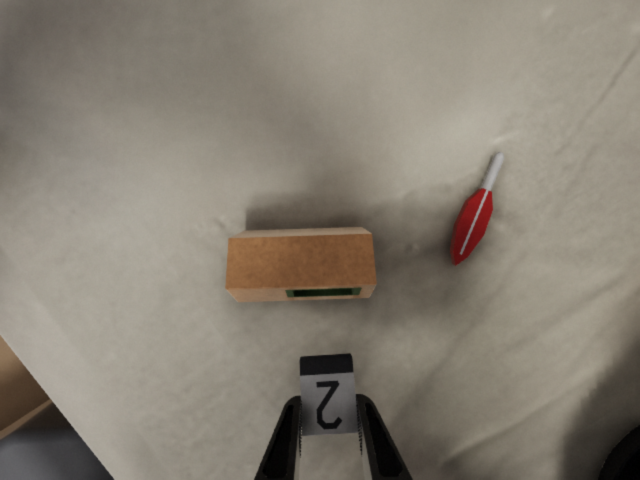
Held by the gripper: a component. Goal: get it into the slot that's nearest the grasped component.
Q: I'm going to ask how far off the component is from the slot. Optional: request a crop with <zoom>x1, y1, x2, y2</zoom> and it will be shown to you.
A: <zoom>220, 270, 420, 470</zoom>
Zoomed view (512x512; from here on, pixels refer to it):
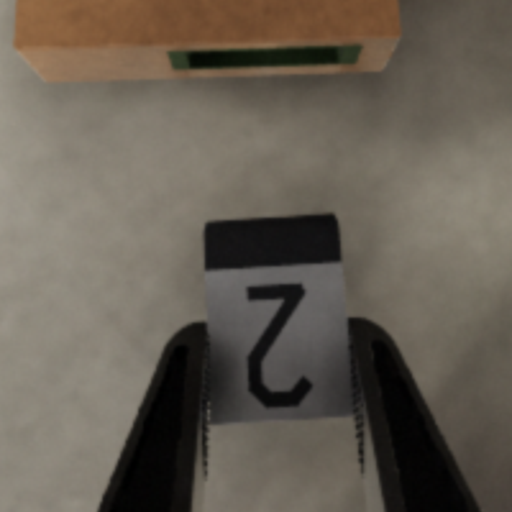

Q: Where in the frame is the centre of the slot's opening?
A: (264, 57)

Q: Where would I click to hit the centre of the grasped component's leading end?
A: (270, 218)

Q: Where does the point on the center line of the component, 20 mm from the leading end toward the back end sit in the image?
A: (277, 329)

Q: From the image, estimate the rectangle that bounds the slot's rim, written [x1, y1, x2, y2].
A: [185, 47, 344, 68]

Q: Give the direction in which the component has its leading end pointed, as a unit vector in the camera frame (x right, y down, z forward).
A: [-0.06, -0.92, 0.38]

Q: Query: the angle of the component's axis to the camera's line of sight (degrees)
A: 85

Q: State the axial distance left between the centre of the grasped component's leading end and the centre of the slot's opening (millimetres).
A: 30

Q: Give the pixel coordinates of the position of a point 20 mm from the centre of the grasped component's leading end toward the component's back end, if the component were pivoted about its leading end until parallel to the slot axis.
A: (274, 329)

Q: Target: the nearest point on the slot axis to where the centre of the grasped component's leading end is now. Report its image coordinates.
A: (270, 215)

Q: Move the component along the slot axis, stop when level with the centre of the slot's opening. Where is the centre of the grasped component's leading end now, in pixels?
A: (264, 65)

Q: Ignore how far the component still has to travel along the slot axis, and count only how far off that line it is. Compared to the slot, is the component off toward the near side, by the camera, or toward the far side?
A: Toward the far side, 7 mm.

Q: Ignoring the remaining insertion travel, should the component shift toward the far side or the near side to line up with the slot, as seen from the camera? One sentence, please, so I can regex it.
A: It should shift toward the near side.

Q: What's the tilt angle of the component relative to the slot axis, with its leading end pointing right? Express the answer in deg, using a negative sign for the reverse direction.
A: -1
